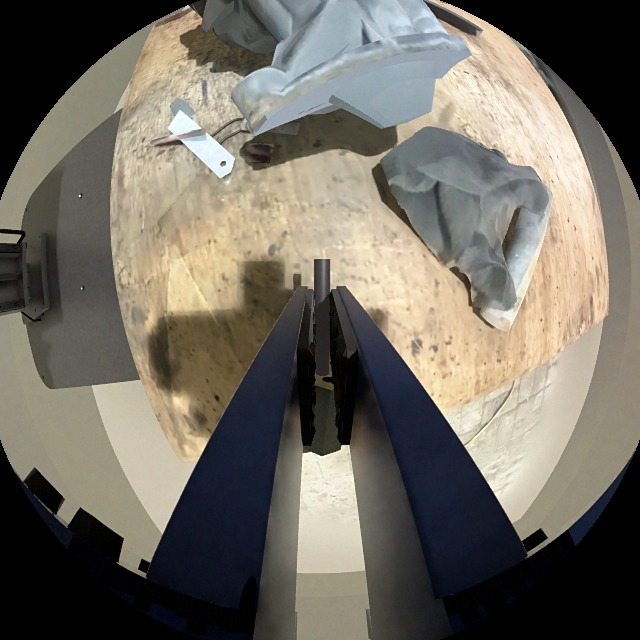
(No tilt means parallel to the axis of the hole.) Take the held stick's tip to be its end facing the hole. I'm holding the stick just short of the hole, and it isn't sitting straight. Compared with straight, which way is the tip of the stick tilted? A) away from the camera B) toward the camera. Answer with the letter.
A
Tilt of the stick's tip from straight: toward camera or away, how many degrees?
Away, 8°
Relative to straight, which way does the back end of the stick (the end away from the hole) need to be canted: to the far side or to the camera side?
Far side
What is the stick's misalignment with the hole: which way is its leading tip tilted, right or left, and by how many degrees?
Right, 6 degrees
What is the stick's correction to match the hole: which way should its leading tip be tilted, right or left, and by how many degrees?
Left, 6 degrees
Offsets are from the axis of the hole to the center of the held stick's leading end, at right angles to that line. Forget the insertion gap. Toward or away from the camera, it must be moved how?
Away from the camera
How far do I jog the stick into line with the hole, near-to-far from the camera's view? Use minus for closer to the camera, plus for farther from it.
+4.5 mm
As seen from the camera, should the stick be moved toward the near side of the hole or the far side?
far
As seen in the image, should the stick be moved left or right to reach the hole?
Right
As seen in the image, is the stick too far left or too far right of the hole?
Too far left
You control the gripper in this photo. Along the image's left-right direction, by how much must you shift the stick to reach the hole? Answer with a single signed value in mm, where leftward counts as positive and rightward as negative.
-3.2 mm
